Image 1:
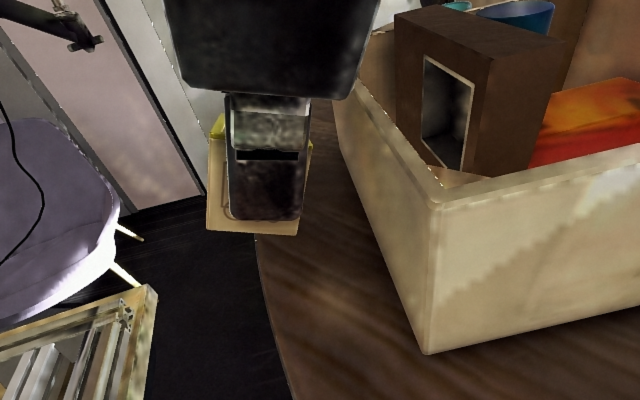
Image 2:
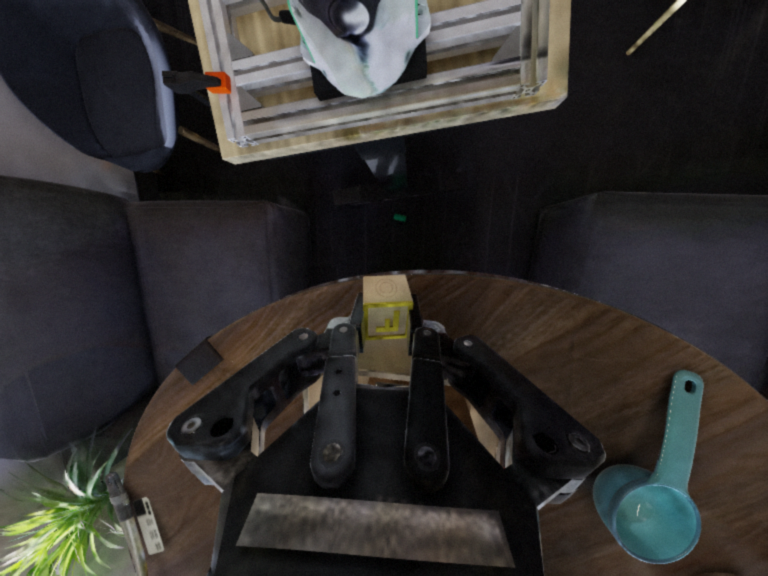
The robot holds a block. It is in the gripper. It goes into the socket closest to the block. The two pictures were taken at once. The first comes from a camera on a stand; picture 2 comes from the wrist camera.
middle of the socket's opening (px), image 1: [441, 118]
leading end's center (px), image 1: [299, 177]
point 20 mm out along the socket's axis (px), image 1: [388, 131]
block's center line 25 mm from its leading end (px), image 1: [224, 168]
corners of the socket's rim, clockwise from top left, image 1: [425, 58], [471, 87], [458, 180], [421, 138]
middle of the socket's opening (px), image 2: [395, 399]
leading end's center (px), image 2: [384, 322]
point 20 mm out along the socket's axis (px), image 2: [396, 374]
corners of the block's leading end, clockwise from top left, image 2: [363, 309], [402, 307], [409, 338], [363, 340]
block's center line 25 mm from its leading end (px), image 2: [385, 293]
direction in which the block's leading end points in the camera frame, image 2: [0.00, 0.82, 0.57]
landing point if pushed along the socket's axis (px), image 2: [382, 394]
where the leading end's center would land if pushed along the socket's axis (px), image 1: [453, 139]

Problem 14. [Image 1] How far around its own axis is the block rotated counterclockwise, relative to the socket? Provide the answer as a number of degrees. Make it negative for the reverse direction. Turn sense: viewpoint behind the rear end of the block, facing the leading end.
12

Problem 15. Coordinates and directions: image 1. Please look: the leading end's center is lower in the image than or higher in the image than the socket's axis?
lower

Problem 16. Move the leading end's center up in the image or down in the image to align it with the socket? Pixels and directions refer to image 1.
up

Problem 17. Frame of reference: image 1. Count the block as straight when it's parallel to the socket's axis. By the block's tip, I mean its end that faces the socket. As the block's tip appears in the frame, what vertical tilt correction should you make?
Tip tilted up

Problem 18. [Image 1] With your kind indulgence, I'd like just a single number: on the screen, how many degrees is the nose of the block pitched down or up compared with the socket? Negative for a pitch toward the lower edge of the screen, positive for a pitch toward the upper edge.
-20°

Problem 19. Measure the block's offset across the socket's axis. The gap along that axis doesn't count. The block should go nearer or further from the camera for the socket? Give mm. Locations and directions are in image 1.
Further, 6.5 mm.

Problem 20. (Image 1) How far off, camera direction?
6.5 mm too close to the camera.

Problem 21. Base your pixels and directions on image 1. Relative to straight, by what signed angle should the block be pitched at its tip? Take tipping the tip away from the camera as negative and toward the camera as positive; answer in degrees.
+12°

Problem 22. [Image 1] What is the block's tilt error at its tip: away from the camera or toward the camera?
The tip is off by 12° away from the camera.

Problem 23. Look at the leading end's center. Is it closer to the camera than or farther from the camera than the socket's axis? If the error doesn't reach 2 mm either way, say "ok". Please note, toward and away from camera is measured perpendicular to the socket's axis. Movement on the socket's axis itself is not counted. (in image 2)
farther

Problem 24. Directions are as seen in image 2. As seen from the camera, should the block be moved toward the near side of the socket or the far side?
near

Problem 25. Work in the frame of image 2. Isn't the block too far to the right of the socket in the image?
No

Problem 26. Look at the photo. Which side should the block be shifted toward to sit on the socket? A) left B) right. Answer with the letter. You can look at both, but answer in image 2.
B
